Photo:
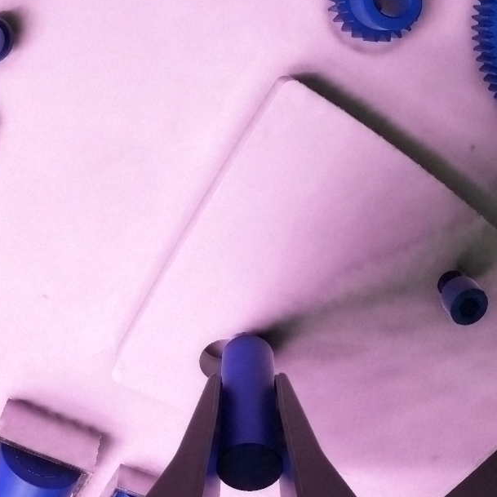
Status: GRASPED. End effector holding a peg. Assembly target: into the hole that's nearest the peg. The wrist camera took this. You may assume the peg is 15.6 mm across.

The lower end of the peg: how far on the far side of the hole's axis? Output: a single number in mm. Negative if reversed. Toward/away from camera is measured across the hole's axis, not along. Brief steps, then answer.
Leading end at (247, 356), hole at (226, 362)
Gap along the axis ≈ 2.7 mm
Pushed straight in, it lands at (247, 351)
Its miss has a component of 8.7 px closer to the camera
Scale that way ≈ 2.63 px/mm
Offset = 8.7 / 2.63 = 3.3 mm
Final answer: -3.3

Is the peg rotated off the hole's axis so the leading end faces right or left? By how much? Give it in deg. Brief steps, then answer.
Leading end at (247, 356)
30 mm back along its center line: (248, 417)
If it were straight, that would be at (255, 422)
The difference has a component of 6.3 px left
At about 3.86 px/mm, that's 6.3 / 3.86 = 1.6 mm
Its rear end leans asin(1.6 / 30) = 3° that way, so its leading end points right
Final answer: Right, 3°

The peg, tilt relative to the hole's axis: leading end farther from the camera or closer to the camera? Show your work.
If it were straight, the peg would be seen about 35° from end-on
It's seen about 32° from end-on
Its rear end leans 35 - 32 = 3° closer to the camera, so its leading end points farther from the camera
Final answer: Farther

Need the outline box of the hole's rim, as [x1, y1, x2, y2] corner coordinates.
[199, 339, 253, 383]

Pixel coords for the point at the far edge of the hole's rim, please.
(228, 383)

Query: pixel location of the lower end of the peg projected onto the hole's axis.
(227, 367)

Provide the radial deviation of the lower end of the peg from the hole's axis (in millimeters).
7.4 mm
